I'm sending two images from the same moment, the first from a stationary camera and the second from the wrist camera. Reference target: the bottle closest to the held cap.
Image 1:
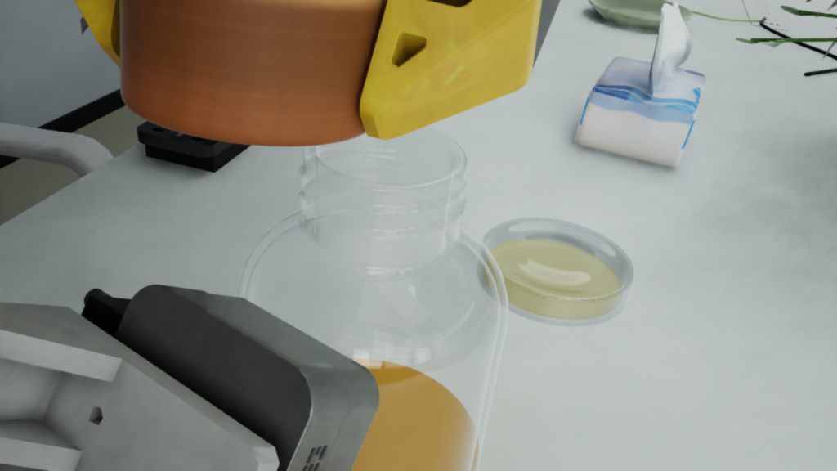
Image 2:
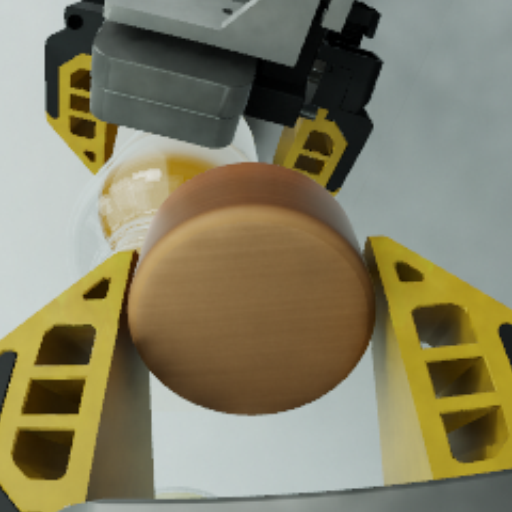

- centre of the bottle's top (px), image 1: (386, 149)
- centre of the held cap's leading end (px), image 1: (252, 108)
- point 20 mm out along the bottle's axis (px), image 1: (394, 58)
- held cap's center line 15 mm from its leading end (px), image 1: (257, 33)
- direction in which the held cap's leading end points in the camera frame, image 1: [-0.16, 0.90, 0.40]
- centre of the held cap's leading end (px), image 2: (250, 261)
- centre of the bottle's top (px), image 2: (154, 303)
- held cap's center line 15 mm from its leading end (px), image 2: (251, 295)
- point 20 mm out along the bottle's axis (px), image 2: (144, 340)
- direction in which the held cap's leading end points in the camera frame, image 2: [-0.02, -0.44, 0.90]
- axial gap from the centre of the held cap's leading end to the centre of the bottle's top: 9 mm
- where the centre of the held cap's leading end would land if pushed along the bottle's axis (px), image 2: (249, 248)
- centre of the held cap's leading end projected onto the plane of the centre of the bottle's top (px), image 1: (253, 148)

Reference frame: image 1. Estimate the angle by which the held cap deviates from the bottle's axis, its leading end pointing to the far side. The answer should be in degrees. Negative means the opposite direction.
-7

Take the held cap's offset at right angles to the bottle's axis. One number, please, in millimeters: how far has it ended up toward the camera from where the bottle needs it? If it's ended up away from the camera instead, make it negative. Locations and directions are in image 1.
+3 mm

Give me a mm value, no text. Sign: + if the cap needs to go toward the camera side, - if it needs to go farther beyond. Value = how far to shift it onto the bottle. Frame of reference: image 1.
-3
